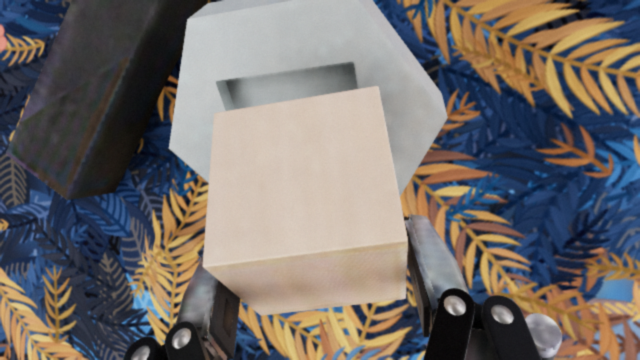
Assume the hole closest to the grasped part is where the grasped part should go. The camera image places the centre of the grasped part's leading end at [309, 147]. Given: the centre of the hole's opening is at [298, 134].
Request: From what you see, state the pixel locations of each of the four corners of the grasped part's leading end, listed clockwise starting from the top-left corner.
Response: [213, 112], [378, 84], [384, 174], [260, 192]
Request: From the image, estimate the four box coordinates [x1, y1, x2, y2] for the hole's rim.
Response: [215, 61, 372, 192]
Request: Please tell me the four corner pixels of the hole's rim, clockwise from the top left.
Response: [215, 81], [353, 61], [372, 183], [254, 192]
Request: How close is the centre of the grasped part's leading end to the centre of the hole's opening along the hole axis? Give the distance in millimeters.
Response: 20.1 mm
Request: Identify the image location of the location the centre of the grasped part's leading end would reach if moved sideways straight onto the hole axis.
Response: [290, 158]
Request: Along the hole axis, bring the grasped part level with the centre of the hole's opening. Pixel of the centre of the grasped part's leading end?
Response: [316, 123]
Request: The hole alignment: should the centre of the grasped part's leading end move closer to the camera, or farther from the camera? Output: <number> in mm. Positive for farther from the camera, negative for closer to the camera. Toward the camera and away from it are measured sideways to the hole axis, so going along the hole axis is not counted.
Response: 8.5
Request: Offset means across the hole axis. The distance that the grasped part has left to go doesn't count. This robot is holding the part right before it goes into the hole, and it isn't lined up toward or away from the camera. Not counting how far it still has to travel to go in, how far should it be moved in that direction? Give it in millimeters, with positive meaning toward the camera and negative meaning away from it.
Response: -8.5 mm
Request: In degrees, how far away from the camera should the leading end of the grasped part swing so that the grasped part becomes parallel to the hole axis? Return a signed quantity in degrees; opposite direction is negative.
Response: 19
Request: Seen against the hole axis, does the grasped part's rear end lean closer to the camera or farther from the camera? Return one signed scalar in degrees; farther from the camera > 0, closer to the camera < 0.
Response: 19
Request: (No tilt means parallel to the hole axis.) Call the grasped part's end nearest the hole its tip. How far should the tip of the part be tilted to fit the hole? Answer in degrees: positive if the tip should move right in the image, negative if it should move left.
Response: +16°
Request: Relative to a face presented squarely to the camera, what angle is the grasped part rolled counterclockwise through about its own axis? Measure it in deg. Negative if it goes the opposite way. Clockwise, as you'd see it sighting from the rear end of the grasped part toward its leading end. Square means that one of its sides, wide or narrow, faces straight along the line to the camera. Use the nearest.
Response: 8
